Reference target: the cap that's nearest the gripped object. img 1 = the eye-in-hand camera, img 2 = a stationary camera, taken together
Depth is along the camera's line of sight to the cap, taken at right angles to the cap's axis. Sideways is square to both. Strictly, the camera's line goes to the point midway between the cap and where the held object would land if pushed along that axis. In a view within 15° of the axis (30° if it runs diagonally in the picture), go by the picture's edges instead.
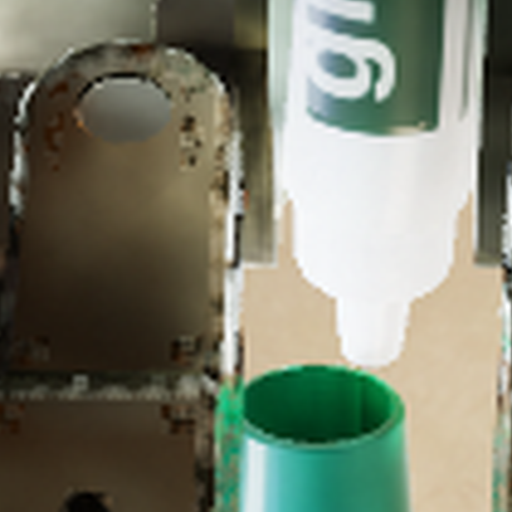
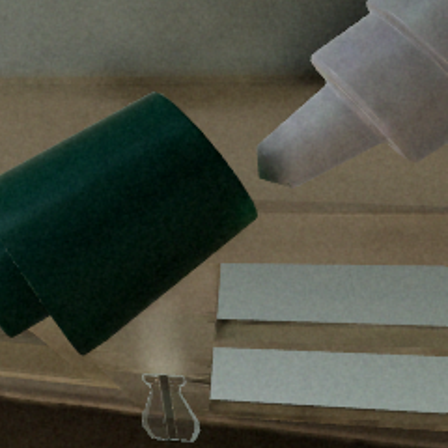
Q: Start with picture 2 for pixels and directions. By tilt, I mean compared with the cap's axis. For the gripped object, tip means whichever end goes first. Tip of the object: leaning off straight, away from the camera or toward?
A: Away

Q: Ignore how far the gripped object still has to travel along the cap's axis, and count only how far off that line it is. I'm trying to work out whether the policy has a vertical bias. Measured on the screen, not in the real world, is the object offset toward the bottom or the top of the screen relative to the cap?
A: Bottom

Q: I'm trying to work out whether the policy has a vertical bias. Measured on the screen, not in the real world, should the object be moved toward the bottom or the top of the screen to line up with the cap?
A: Top

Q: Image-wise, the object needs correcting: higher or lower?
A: Higher
